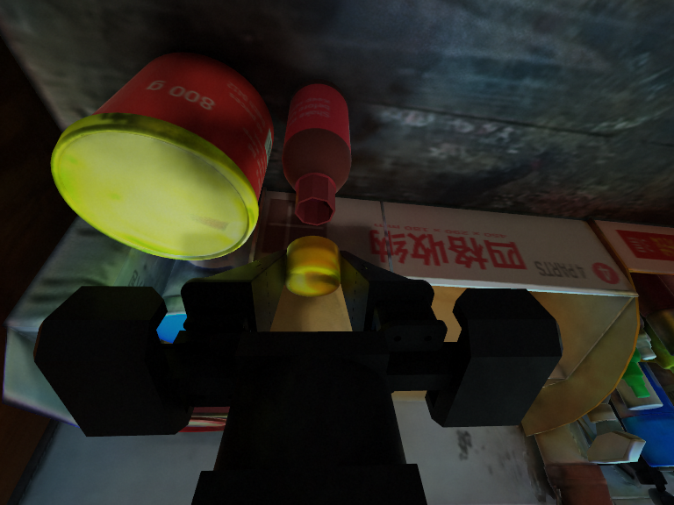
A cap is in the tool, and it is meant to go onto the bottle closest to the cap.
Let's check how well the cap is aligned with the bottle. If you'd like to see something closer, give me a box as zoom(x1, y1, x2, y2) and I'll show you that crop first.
zoom(260, 180, 400, 320)
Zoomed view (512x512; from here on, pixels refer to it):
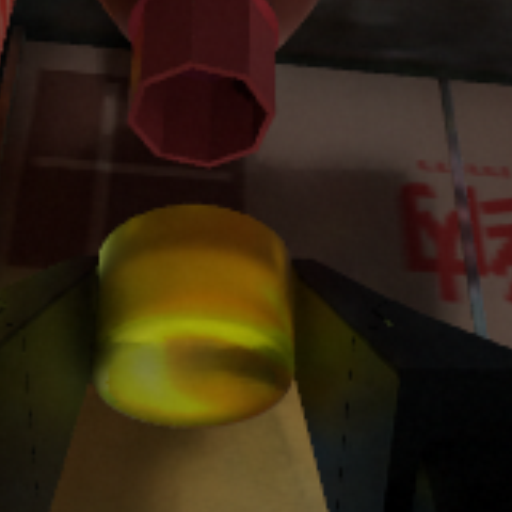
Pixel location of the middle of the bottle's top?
(200, 117)
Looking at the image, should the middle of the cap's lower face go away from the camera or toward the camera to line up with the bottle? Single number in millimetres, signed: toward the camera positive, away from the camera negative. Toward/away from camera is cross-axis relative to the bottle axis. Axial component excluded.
5.0
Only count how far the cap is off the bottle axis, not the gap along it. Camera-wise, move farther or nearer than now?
Nearer
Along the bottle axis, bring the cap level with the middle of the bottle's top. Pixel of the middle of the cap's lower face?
(200, 135)
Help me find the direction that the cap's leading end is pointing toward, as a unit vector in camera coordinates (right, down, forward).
[-0.02, -0.80, 0.60]
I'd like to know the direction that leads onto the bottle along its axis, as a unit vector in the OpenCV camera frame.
[-0.01, -0.80, 0.60]
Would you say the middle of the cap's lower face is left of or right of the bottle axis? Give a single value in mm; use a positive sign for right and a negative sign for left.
0.2
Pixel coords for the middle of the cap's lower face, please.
(195, 257)
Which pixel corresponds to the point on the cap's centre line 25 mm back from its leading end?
(192, 377)
